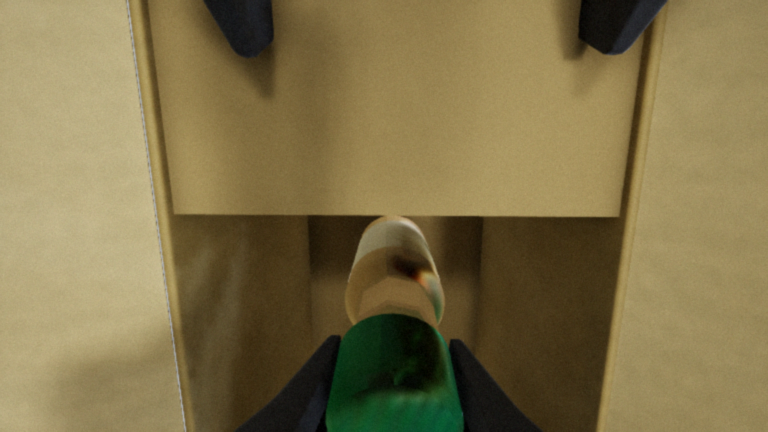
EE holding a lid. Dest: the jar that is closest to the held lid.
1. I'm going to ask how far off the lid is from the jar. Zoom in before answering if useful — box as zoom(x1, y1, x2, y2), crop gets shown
zoom(310, 232, 510, 432)
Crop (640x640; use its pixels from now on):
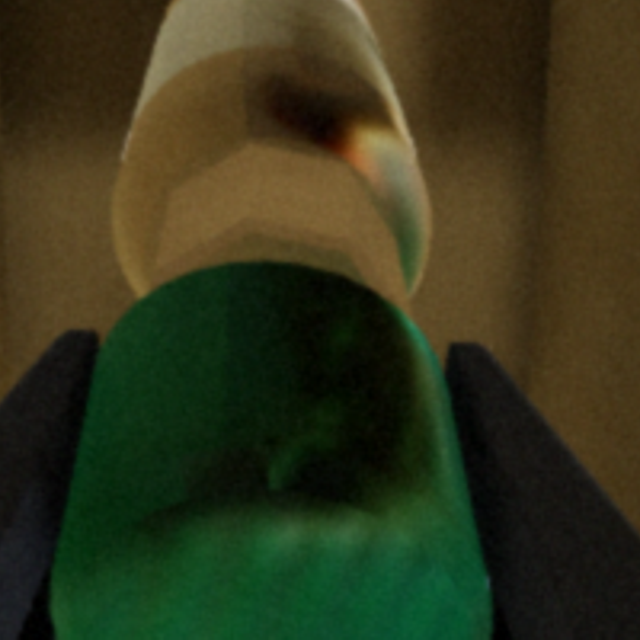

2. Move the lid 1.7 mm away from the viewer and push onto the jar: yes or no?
No. That move goes the wrong way. Tilt the lid's rear end 8° toward the viewer, pivoting on its leading end. Move the lid 1.7 mm toward the viewer. Then push it straight on.
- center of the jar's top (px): (272, 349)
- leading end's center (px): (268, 409)
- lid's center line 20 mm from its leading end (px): (264, 605)
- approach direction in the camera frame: [0.04, -0.21, 0.98]

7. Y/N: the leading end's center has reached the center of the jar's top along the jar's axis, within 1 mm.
no
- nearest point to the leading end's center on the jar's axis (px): (272, 392)
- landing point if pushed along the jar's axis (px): (269, 365)
